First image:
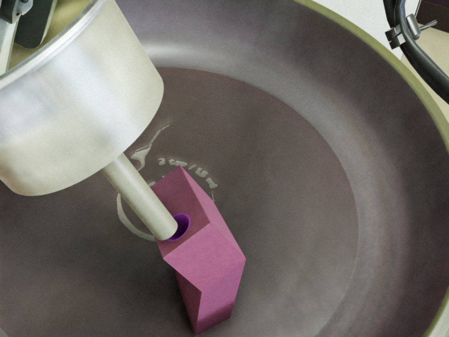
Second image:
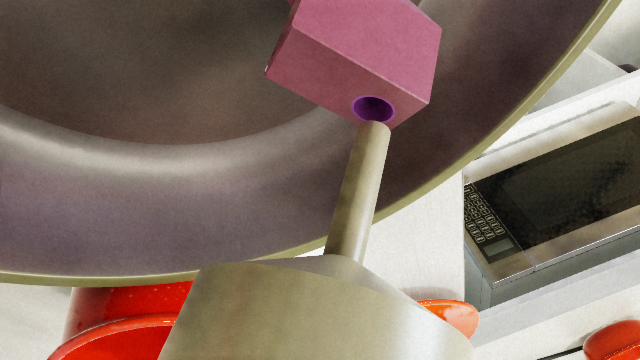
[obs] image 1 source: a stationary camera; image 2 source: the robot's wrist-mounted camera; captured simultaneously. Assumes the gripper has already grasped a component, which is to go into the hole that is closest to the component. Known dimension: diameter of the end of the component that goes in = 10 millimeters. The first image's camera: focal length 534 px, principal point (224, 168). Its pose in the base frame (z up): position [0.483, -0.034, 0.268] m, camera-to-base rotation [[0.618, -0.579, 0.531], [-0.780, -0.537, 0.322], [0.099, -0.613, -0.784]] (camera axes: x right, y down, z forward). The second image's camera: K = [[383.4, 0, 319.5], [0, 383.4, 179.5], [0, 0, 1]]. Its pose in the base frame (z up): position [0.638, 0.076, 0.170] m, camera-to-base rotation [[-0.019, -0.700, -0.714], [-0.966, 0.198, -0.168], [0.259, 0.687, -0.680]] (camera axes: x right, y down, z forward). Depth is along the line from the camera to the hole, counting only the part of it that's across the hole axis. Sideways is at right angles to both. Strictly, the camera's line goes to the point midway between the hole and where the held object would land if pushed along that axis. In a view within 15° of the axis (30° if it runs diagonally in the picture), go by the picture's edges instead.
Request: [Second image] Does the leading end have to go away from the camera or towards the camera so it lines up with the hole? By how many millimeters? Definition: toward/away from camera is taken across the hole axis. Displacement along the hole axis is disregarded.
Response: 3.9 mm towards

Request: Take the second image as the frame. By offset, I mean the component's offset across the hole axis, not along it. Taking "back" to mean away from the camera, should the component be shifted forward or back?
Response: forward

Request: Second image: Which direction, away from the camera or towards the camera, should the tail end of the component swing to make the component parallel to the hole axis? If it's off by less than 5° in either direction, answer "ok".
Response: Away

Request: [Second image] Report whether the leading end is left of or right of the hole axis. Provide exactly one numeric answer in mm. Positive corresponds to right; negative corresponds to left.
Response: 1.8

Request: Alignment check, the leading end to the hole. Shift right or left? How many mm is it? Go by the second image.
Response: 1.8 mm left
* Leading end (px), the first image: (166, 229)
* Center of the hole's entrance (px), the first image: (176, 227)
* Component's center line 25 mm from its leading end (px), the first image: (133, 188)
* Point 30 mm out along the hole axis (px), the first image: (131, 184)
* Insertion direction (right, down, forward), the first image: [0.49, 0.59, 0.64]
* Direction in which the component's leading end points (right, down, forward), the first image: [0.42, 0.68, 0.61]
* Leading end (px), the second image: (373, 132)
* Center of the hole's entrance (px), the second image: (373, 110)
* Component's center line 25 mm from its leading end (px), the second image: (356, 202)
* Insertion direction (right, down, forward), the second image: [0.26, -0.87, 0.42]
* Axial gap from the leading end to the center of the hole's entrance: 4.9 mm
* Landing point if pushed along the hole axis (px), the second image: (377, 118)
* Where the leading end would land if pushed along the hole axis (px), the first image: (173, 236)

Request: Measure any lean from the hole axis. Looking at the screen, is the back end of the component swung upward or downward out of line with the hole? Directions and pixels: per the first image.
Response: upward

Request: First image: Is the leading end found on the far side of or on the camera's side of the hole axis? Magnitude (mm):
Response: 2.4 mm to the camera's side

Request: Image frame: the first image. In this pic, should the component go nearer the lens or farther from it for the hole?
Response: Farther
